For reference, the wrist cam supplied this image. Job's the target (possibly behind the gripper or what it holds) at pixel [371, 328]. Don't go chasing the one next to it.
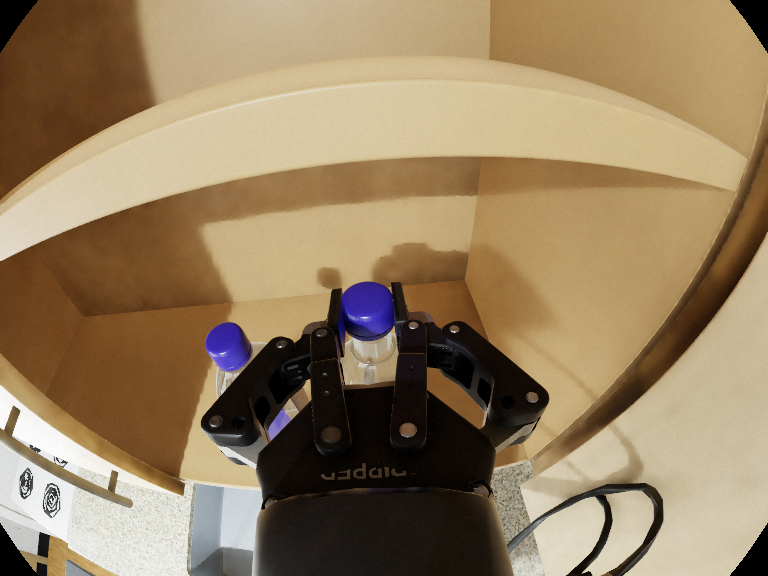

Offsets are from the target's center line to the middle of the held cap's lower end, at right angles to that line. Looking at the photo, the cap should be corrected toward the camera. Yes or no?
No
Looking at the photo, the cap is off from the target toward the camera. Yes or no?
Yes
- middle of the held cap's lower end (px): (369, 320)
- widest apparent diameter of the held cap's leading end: 52 px
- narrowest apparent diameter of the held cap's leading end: 39 px
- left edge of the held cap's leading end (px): (343, 323)
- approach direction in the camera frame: [0.05, 0.72, 0.69]
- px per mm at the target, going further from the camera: 1.2
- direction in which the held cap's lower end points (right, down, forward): [0.05, 0.73, 0.68]
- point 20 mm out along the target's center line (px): (368, 307)
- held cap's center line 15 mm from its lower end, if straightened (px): (367, 303)
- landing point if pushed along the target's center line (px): (370, 334)
